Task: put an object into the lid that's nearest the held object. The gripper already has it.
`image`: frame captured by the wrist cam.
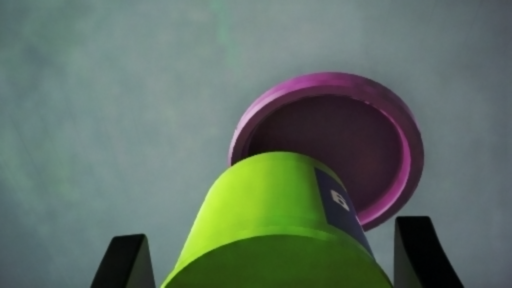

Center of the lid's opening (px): (323, 167)
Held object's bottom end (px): (275, 214)
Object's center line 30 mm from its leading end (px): (278, 284)
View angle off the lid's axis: 31°
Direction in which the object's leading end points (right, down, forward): [0.01, -0.37, 0.93]
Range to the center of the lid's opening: 15.5 cm
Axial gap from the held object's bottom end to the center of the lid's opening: 9.6 mm
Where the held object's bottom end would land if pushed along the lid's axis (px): (278, 193)
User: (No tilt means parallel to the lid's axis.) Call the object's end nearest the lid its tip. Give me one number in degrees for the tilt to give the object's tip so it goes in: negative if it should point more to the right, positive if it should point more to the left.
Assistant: -5°
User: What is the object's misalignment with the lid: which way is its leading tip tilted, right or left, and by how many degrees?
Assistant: Left, 5 degrees
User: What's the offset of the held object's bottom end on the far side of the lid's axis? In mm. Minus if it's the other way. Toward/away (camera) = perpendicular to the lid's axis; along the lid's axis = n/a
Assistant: 9.3
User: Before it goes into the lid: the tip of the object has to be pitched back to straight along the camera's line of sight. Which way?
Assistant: Toward the lens
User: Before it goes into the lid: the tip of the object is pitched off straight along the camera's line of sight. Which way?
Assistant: Away from the lens
